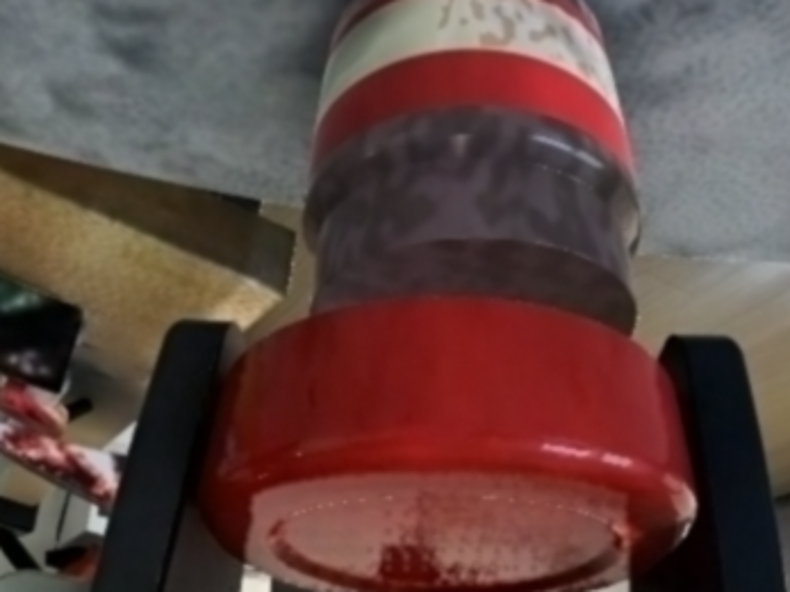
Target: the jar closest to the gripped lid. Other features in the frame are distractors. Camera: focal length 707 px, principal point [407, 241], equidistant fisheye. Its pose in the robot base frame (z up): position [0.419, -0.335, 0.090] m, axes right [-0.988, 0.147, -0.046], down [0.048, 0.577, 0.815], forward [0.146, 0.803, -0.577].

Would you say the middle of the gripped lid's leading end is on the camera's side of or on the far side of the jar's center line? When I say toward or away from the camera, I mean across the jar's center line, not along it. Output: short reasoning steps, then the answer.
Leading end at [447, 432], jar at [473, 334]
Gap along the axis ≈ 16.4 mm
Pushed straight on, it lands at [450, 288]
Its miss has a component of 45.9 px towards the camera
Scale that way ≈ 4.33 px/mm
Offset = 45.9 / 4.33 = 10.6 mm
=> Camera's side

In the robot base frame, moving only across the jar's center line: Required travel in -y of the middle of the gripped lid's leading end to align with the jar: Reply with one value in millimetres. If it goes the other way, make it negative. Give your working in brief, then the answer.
Move right ≈ 2.6 mm, along [-1.00, 0.08, 0.00]
Move away from the camera ≈ 10.6 mm, along [0.08, 1.00, 0.00]
y: 2.6 × 0.08 + 10.6 × 1.0 = 10.8 mm
=> -10.8

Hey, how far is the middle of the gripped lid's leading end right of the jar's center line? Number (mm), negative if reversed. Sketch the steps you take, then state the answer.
Leading end at [447, 432], jar at [473, 334]
Gap along the axis ≈ 16.4 mm
Pushed straight on, it lands at [450, 288]
Its miss has a component of 23.0 px left
Scale that way ≈ 8.76 px/mm
Offset = 23.0 / 8.76 = 2.6 mm
=> -2.6

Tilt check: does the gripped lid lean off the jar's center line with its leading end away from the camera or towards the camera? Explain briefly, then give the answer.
If it were straight, the gripped lid would be seen about 70° from end-on
It's seen about 63° from end-on
Its rear end leans 70 - 63 = 7° towards the camera, so its leading end points away from the camera
=> Away

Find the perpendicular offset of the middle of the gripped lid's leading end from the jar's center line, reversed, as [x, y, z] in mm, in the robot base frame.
[-1.7, 10.8, 0.0]

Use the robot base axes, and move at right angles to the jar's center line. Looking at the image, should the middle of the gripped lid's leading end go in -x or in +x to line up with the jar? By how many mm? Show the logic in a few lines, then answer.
Move right ≈ 2.6 mm, along [-1.00, 0.08, 0.00]
Move away from the camera ≈ 10.6 mm, along [0.08, 1.00, 0.00]
x: 2.6 × -1.0 + 10.6 × 0.08 = -1.8 mm
=> 1.8 mm -x

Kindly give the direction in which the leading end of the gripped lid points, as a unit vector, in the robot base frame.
[0.02, 0.12, -0.99]
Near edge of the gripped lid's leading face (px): [444, 294]
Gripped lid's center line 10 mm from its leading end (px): [445, 529]
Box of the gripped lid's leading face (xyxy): [221, 294, 675, 510]
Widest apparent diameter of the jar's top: 329 px
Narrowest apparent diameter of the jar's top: 158 px
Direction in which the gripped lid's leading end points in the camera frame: [0.05, -0.74, 0.67]
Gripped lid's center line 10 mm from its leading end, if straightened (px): [445, 533]
